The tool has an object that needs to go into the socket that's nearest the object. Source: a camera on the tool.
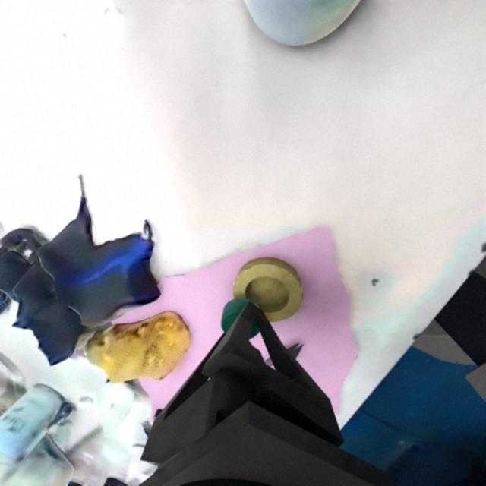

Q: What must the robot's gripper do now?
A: Tilt the object's rear end 8° left, pivoting on its leading end. Shift the object 18 mm right and 21 mm to the near side. Then guide it straight in.
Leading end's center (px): (241, 313)
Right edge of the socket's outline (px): (288, 300)
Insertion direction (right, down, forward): [0.17, -0.39, 0.90]
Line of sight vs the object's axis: 43°
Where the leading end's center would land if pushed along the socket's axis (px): (242, 309)
